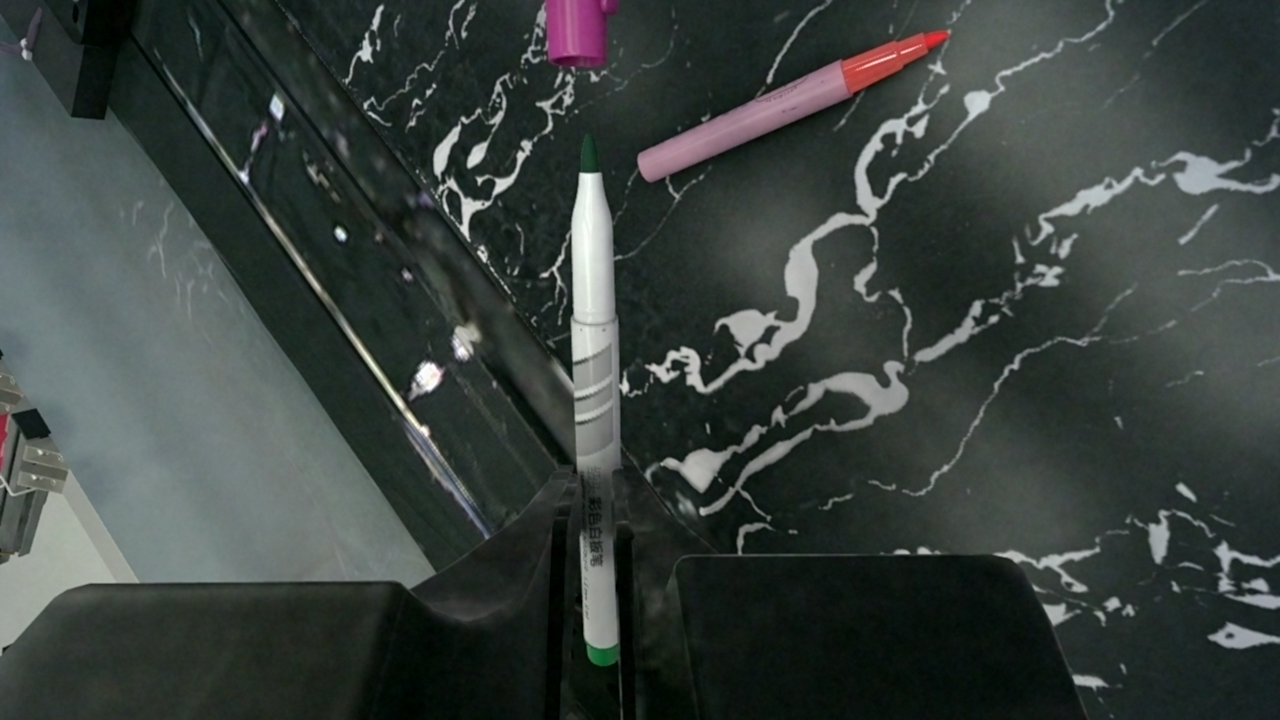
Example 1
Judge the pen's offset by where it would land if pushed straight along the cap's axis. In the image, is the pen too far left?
No
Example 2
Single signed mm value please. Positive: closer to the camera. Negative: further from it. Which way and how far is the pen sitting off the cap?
4.1
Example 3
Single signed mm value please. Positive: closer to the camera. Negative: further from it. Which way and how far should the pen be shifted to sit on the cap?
-4.1
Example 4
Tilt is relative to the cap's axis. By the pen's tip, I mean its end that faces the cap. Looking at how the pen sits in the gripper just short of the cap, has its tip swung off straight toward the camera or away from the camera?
Its tip has swung 9° toward the camera.
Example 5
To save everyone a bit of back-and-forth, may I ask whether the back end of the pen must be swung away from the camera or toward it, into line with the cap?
Toward
